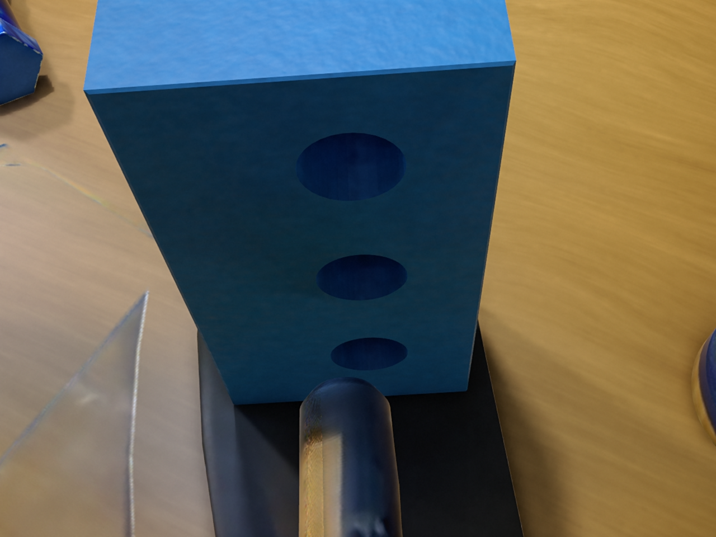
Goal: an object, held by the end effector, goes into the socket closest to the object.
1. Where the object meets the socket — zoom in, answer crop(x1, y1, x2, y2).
crop(50, 127, 460, 537)
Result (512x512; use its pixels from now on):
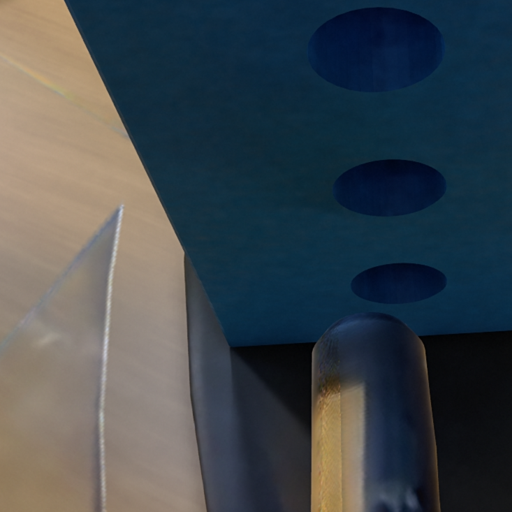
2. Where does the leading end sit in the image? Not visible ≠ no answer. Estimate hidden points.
(368, 338)
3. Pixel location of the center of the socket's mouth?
(389, 189)
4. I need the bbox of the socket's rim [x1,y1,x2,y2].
[332, 159, 446, 216]
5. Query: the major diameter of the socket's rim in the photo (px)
114 px
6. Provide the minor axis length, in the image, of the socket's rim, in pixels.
57 px
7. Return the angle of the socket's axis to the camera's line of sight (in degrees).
60°
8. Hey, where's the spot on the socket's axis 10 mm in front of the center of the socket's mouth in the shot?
(391, 234)
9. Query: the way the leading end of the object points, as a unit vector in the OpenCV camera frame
[-0.04, -0.69, 0.73]
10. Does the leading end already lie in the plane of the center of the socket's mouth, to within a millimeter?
No
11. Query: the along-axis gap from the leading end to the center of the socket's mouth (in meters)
0.0300 m
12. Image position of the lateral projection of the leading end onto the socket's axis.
(396, 330)
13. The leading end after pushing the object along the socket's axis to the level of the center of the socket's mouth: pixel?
(362, 198)
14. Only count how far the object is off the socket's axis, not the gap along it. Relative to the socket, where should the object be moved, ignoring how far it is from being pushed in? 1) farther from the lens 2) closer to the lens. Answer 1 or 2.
2
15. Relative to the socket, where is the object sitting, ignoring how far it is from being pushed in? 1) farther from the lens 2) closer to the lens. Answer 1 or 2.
1
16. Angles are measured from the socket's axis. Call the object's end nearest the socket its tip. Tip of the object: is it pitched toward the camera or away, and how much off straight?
Away, 16°
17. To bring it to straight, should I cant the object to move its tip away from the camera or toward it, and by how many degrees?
Tip toward the camera, 16°
